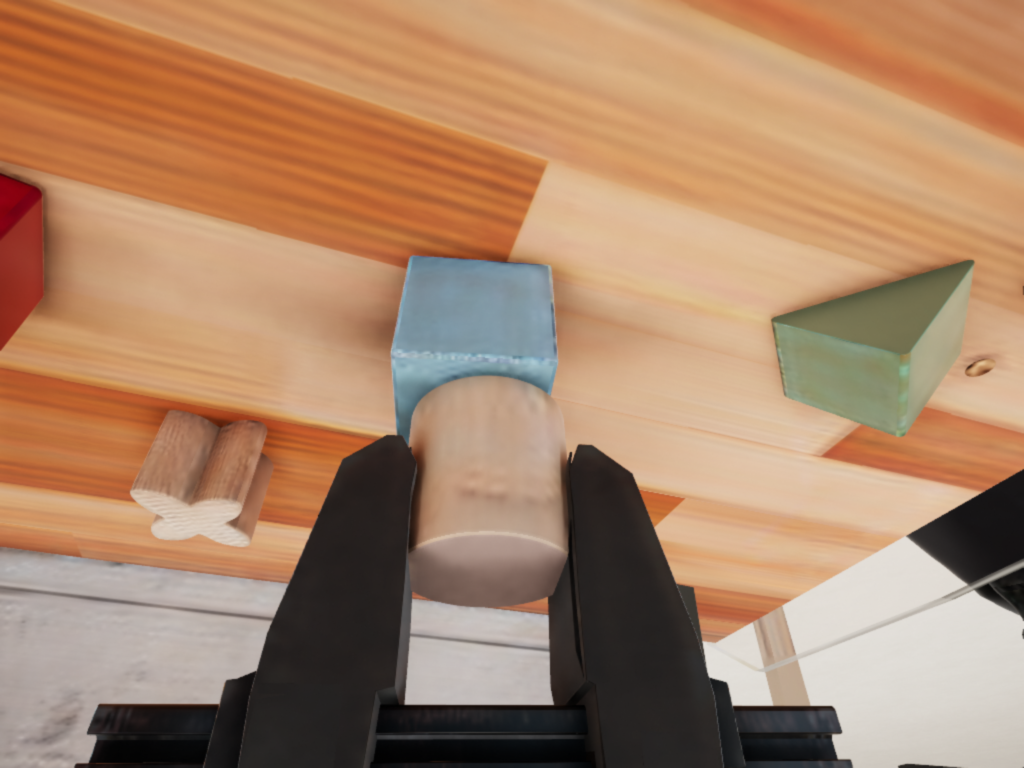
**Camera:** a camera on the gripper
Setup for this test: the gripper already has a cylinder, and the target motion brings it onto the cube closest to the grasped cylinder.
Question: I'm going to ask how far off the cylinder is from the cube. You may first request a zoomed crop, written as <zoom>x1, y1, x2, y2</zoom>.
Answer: <zoom>310, 290, 630, 610</zoom>
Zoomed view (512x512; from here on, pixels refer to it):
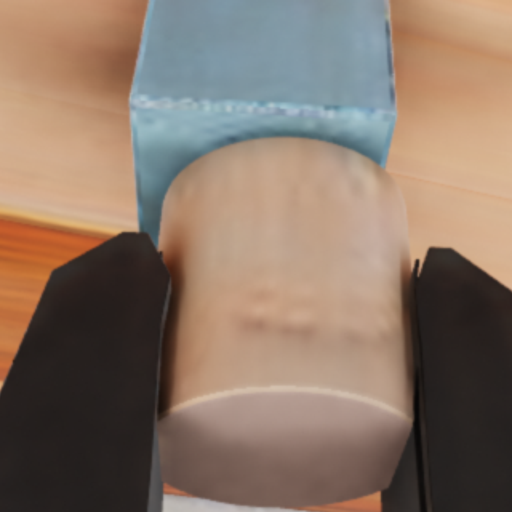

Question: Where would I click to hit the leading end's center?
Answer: [284, 213]

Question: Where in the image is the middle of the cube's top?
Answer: [257, 196]

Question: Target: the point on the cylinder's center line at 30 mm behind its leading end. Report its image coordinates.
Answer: [282, 453]

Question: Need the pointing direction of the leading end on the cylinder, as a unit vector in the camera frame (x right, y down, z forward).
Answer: [-0.02, -0.76, 0.65]

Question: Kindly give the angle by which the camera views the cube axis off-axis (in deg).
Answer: 51°

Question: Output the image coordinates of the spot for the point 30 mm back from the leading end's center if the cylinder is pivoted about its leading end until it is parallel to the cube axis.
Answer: [278, 450]

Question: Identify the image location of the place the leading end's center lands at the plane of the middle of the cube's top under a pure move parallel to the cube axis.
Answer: [284, 210]

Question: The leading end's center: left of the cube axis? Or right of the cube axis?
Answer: Right

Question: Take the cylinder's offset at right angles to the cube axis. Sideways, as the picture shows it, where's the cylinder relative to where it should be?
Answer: Too far right

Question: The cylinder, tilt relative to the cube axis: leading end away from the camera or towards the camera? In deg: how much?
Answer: Towards, 1°

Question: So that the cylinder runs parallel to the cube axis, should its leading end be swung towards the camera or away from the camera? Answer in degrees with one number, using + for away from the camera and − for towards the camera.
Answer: 1

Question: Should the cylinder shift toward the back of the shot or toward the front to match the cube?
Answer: Toward the front

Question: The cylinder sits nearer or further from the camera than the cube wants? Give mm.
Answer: Further, 2.5 mm.
